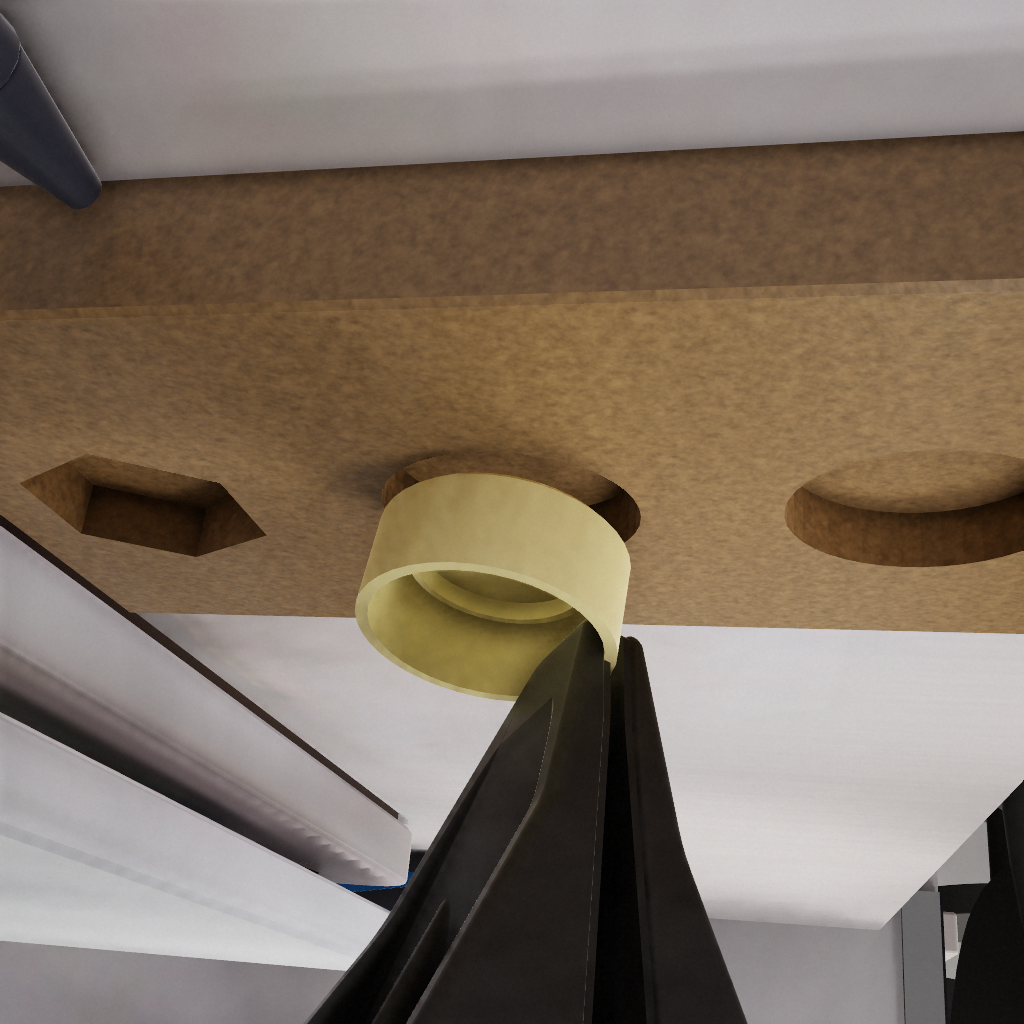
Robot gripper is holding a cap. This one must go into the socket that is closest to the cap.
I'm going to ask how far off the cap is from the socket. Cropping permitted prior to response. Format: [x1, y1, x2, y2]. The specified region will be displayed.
[170, 260, 700, 790]
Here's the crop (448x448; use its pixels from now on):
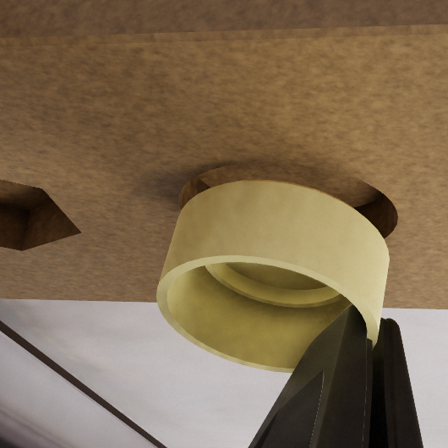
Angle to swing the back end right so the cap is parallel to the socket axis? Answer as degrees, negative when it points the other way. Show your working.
Leading end at [283, 241]
10 mm back along its center line: [270, 300]
If it were straight, that would be at [276, 307]
The difference has a component of 7.1 px left
At about 7.15 px/mm, that's 7.1 / 7.15 = 1.0 mm
Its back end leans asin(1.0 / 10) = 6° that way, so its leading end points right
So: 6
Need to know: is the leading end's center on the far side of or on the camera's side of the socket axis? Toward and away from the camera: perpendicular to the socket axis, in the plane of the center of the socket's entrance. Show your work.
Leading end at [283, 241], socket at [287, 213]
Gap along the axis ≈ 6.2 mm
Pushed straight in, it lands at [287, 203]
Its miss has a component of 9.6 px towards the camera
Scale that way ≈ 2.79 px/mm
Offset = 9.6 / 2.79 = 3.4 mm
So: Camera's side
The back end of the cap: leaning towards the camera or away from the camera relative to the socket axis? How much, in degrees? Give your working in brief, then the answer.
If it were straight, the cap would be seen about 67° from end-on
It's seen about 57° from end-on
Its back end leans 67 - 57 = 10° towards the camera, so its leading end points away from the camera
So: 10° towards
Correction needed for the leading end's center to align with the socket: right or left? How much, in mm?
0.2 mm right
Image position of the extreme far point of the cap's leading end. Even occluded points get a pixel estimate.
[276, 295]
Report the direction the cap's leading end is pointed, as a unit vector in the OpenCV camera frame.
[0.18, -0.80, 0.57]
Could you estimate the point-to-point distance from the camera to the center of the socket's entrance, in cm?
15.6 cm
